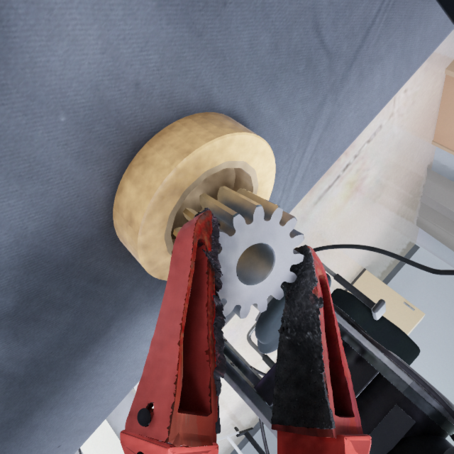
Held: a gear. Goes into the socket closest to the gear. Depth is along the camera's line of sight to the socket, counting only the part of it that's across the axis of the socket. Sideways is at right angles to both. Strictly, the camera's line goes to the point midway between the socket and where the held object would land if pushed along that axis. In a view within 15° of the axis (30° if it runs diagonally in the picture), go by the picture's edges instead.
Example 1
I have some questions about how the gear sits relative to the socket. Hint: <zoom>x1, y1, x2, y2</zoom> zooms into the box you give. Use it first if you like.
<zoom>110, 100, 330, 320</zoom>
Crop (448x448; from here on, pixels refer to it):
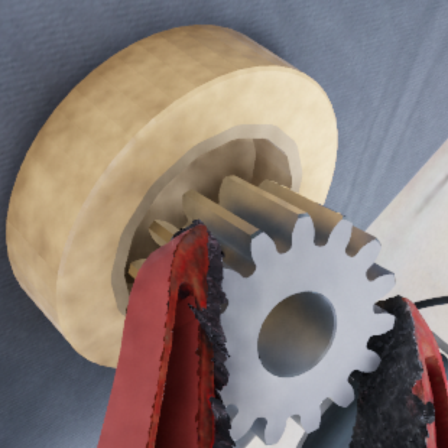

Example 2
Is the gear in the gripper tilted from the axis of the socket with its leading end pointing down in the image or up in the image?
down

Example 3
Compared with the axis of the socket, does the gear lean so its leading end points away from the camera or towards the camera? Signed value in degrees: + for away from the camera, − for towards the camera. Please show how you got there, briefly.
If it were straight, the gear would be seen about 60° from end-on
It's seen about 36° from end-on
Its tail end leans 60 - 36 = 24° towards the camera, so its leading end points away from the camera
Answer: 24

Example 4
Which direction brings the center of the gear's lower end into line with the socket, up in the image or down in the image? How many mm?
5.5 mm up

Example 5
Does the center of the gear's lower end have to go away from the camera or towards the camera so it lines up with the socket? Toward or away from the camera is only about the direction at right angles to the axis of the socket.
away

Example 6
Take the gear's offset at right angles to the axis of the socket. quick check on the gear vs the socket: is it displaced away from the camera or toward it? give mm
toward the camera, 2.5 mm
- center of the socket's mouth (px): [213, 231]
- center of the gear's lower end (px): [227, 281]
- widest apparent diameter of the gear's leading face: 218 px
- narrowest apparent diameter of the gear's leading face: 177 px
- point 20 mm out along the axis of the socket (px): [279, 289]
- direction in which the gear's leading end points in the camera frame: [-0.48, -0.33, 0.81]
